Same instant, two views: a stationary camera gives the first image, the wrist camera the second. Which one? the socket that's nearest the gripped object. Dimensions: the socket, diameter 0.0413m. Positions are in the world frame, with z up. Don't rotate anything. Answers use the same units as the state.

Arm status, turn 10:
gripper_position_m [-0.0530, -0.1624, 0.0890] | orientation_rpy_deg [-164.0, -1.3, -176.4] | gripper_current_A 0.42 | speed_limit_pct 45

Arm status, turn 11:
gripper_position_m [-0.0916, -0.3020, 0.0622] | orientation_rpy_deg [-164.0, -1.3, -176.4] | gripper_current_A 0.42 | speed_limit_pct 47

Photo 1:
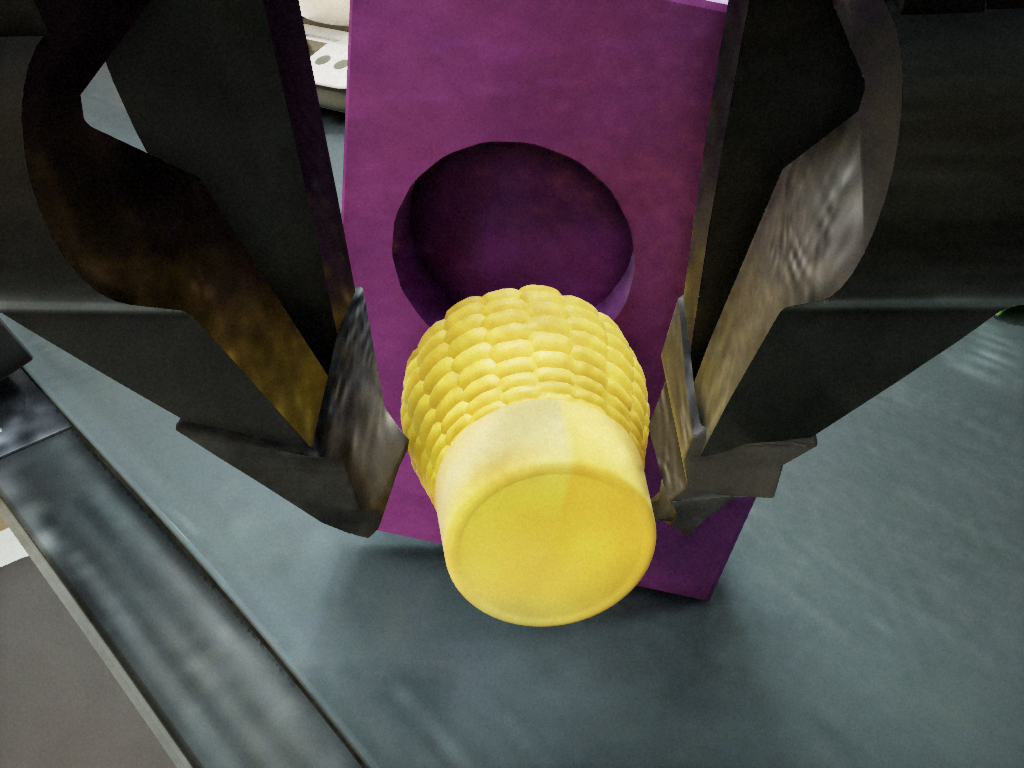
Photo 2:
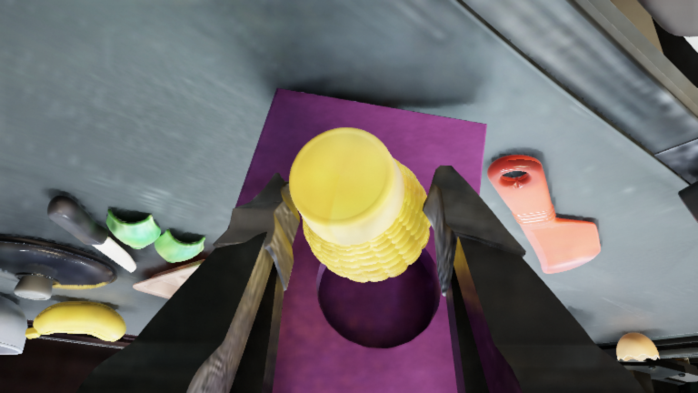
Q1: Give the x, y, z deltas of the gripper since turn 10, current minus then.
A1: [-0.0386, -0.1396, -0.0268]

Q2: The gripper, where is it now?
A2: [-0.0916, -0.3020, 0.0622]
